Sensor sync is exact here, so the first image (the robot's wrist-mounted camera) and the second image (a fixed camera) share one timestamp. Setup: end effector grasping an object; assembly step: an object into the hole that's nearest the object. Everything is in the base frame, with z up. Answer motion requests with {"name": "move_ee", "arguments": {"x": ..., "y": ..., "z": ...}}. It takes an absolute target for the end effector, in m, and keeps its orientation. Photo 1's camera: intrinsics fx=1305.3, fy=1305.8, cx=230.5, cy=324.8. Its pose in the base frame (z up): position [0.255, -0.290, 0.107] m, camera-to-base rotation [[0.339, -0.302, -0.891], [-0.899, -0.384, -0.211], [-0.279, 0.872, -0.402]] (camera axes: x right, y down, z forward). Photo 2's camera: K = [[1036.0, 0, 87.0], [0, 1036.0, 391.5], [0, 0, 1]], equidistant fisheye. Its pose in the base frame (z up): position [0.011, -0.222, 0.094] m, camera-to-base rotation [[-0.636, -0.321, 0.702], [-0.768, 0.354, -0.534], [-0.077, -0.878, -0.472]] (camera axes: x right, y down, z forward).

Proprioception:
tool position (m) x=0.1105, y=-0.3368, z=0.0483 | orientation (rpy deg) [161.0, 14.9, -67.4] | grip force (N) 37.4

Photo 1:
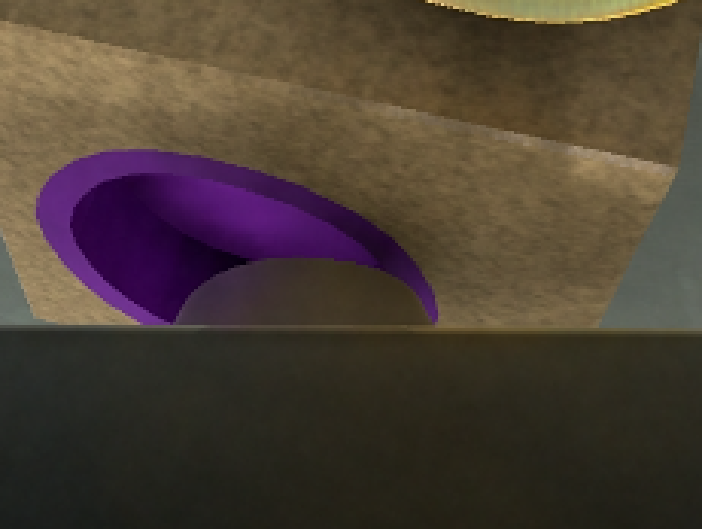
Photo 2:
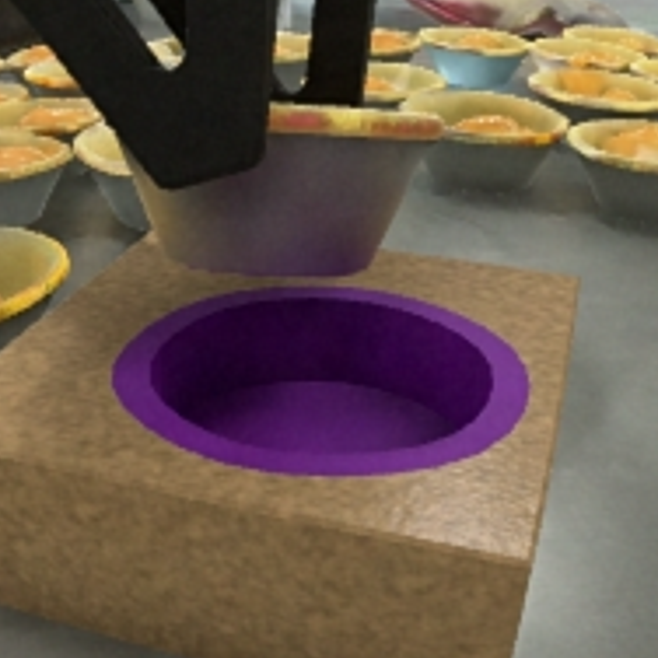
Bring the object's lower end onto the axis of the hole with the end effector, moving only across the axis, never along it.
{"name": "move_ee", "arguments": {"x": 0.0940, "y": -0.3301, "z": 0.0483}}

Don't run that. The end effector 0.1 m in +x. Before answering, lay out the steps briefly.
Now at x=0.1105, y=-0.3368, z=0.0483
Move by x=0.1000, y=0.0000, z=0.0000
x: 0.1105 + 0.1000 = 0.2105
y: -0.3368 + 0.0000 = -0.3368
z: 0.0483 + 0.0000 = 0.0483
Answer: {"name": "move_ee", "arguments": {"x": 0.2105, "y": -0.3368, "z": 0.0483}}
